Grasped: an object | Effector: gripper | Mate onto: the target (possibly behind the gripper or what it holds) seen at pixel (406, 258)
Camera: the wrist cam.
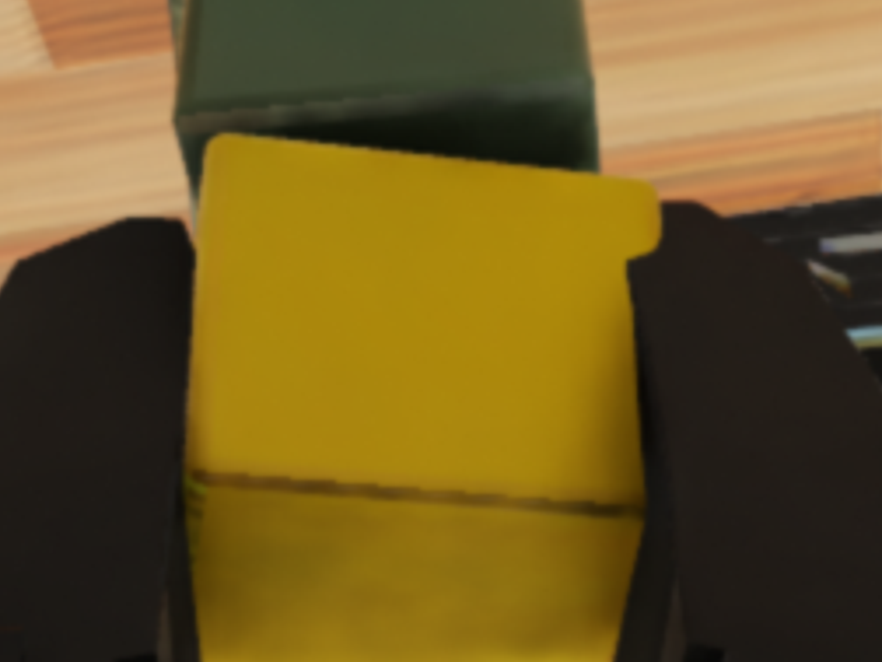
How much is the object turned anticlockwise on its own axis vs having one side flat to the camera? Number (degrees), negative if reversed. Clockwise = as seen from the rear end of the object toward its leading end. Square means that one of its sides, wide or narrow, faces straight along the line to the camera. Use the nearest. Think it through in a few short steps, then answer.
Across its leading end, its midline runs from (189, 267) to (609, 308)
Square to the camera, that would run from (189, 290) to (615, 286)
So it's rolled about 10° clockwise
=> -10
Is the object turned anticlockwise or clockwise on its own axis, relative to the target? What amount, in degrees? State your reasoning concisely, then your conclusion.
Across its leading end, its midline runs from (189, 267) to (609, 308)
Matched to the target, that would run from (193, 305) to (616, 270)
So it's rolled about 17° clockwise
=> clockwise, 17°
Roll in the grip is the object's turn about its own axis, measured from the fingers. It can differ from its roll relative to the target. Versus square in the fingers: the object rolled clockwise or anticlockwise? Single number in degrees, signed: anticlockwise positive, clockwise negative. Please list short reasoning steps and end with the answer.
Across its leading end, its midline runs from (189, 267) to (609, 308)
Square in the fingers, that would run from (189, 286) to (614, 290)
So it's rolled about 8° clockwise
=> -8
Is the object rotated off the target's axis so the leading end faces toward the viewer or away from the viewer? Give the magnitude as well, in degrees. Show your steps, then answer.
Leading end at (403, 288)
20 mm back along its center line: (405, 534)
If it were straight, that would be at (406, 514)
The difference has a component of 21.1 px away from the viewer
At about 9.73 px/mm, that's 21.1 / 9.73 = 2.2 mm
Its rear end leans asin(2.2 / 20) = 6° that way, so its leading end points toward the viewer
=> toward, 6°
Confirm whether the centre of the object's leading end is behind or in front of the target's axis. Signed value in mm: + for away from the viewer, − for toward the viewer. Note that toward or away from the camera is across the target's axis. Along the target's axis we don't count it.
0.0
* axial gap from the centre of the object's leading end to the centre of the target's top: 3.0 mm
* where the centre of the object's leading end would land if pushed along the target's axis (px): (403, 258)
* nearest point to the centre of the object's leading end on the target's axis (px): (407, 288)
